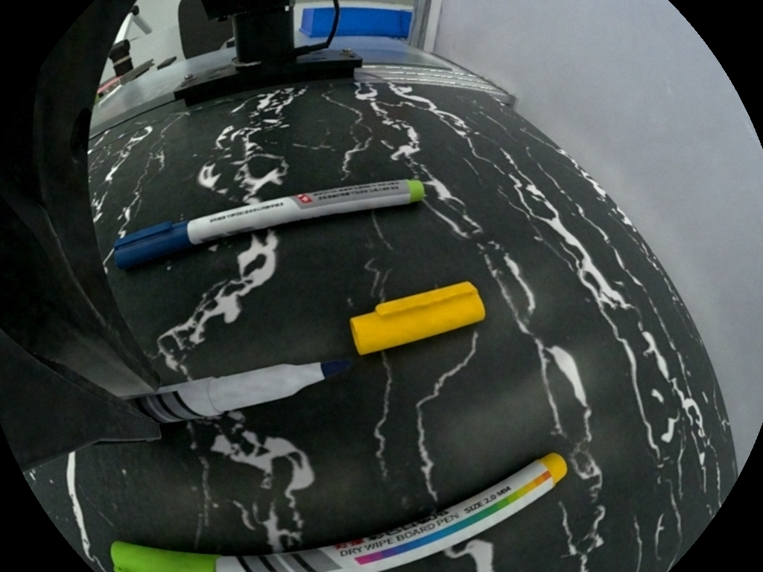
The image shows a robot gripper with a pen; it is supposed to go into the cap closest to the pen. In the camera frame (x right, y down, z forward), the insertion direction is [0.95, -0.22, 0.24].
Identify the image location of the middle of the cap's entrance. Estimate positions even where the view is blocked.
(355, 336)
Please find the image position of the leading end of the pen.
(351, 362)
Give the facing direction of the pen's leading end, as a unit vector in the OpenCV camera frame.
[0.95, -0.26, 0.17]
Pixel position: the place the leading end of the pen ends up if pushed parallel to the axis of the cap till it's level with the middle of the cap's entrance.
(366, 358)
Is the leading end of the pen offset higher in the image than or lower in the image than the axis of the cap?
lower
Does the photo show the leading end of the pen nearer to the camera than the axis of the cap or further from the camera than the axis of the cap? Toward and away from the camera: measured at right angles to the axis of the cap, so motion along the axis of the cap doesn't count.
nearer
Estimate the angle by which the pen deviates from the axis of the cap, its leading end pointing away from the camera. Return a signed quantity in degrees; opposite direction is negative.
-4.4
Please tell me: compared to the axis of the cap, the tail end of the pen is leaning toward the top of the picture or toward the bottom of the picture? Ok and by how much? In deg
down, 1.4 degrees
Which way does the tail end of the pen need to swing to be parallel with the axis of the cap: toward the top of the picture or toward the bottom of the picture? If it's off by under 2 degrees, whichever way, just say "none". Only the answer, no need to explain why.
none
